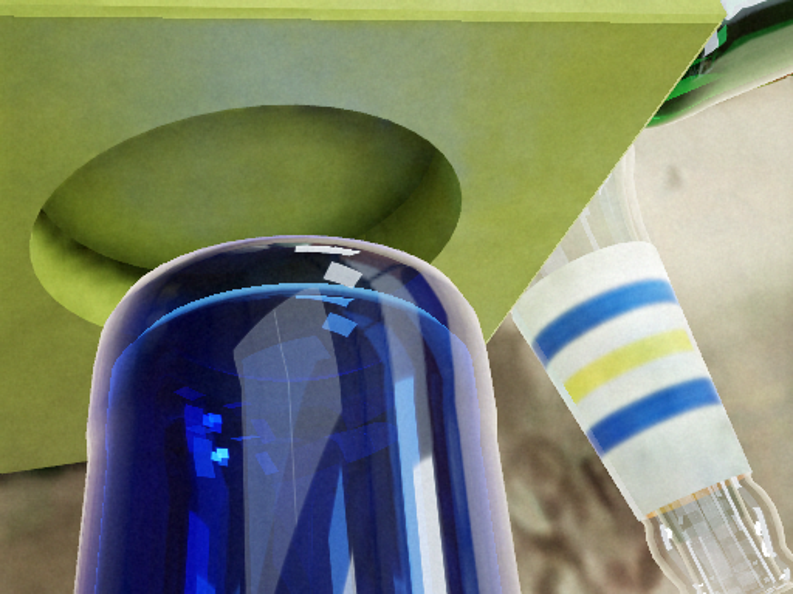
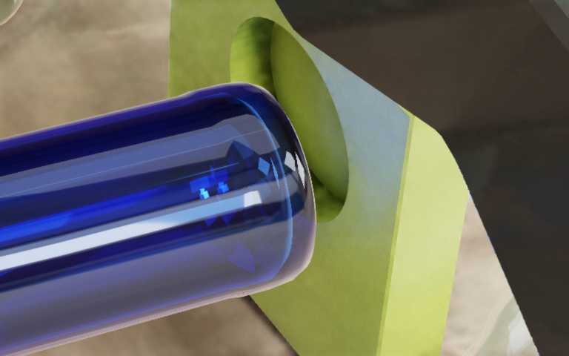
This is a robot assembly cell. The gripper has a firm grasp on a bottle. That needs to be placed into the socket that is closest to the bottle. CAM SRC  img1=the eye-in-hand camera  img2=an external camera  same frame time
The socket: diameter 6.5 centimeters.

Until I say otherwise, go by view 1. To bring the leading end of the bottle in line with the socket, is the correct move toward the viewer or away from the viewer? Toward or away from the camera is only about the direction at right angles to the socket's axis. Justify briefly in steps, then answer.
View 1: leading end at [295, 319], socket at [259, 248]
View 2: leading end at [280, 175], socket at [287, 120]
Let g be the gap along the axis, d the offset away from view 1's camera, and s the offset to the right in view 1
s ≈ 3.5 mm
In view 1 it looks 12.9 mm out along the axis: 0.85 g + 0.52 d - 0.01 s = 12.9
In view 2 it looks 14.7 mm across the axis (down is positive): 0.79 d + 0.61 s = 14.7
Solving: g = 5.5 mm, d = 15.9 mm
Final answer: toward
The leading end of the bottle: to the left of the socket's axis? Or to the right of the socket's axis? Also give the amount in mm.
right, 3.5 mm
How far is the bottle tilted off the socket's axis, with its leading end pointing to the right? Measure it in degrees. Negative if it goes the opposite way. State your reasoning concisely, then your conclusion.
Leading end at [295, 319]
30 mm back along its center line: [300, 492]
If it were straight, that would be at [329, 490]
The difference has a component of 28.9 px to the left
At about 6.59 px/mm, that's 28.9 / 6.59 = 4.4 mm
Its back end leans asin(4.4 / 30) = 8° that way, so its leading end points to the right
Final answer: 8
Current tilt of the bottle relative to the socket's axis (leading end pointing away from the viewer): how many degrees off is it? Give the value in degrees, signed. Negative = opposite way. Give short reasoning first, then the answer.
If it were straight, the bottle would be seen about 64° from end-on
It's seen about 62° from end-on
Its back end leans 64 - 62 = 2° toward the viewer, so its leading end points away from the viewer
Final answer: 2
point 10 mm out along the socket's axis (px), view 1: [269, 304]
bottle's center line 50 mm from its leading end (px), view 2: [125, 217]
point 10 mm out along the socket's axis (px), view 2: [259, 131]
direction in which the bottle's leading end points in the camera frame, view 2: [0.91, -0.24, 0.34]
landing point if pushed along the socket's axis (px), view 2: [295, 169]
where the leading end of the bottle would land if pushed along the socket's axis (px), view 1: [289, 291]
